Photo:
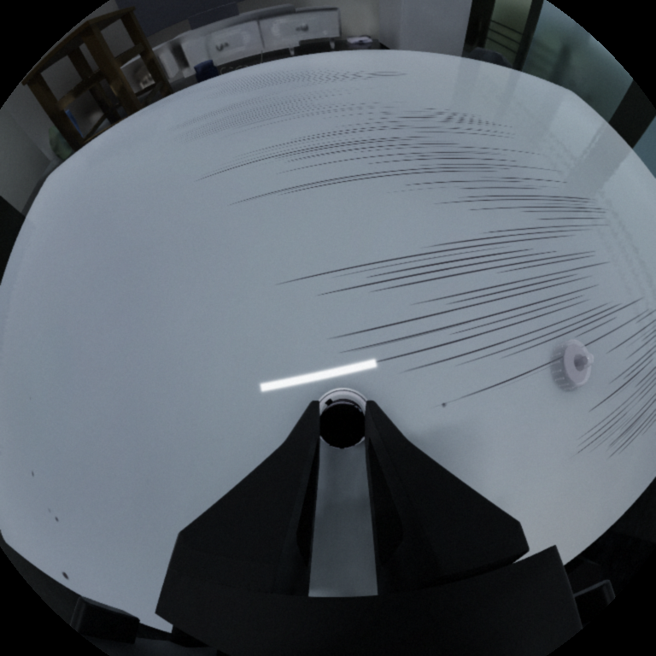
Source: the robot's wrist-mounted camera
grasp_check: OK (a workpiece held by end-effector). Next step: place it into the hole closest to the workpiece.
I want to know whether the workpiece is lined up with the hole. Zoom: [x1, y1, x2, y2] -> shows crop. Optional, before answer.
[290, 360, 400, 470]
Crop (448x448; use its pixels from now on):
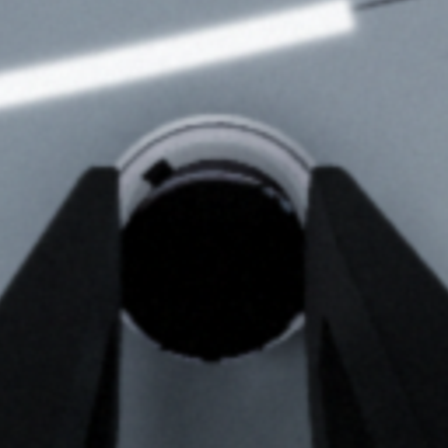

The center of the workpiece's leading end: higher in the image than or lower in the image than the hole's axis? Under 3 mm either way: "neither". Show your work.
Leading end at [212, 264], hole at [214, 238]
Gap along the axis ≈ 11.2 mm
Pushed straight in, it lands at [214, 259]
Its miss has a component of 21.2 px toward the bottom of the picture
Scale that way ≈ 8.69 px/mm
Offset = 21.2 / 8.69 = 2.4 mm
=> neither

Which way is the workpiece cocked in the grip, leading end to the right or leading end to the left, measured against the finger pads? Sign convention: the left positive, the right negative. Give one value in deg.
0
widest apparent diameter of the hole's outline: 200 px
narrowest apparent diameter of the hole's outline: 193 px
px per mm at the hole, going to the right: 8.9
